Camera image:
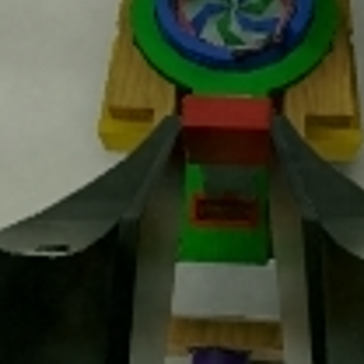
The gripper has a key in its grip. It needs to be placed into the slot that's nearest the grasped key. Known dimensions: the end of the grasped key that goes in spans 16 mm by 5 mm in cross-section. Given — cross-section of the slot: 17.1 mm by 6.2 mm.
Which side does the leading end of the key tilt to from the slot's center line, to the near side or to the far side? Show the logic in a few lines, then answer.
If it were straight, the key would be seen about 20° from end-on
It's seen about 23° from end-on
Its top leans 23 - 20 = 3° to the far side, so its leading end points to the near side
So: Near side
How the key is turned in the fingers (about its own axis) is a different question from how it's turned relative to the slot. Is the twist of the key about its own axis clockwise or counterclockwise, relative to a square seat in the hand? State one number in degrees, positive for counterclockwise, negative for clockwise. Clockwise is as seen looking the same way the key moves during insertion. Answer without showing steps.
-1
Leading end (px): (230, 197)
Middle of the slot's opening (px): (224, 210)
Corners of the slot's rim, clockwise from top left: (198, 199), (251, 201), (251, 220), (197, 218)
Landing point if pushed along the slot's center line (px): (230, 203)
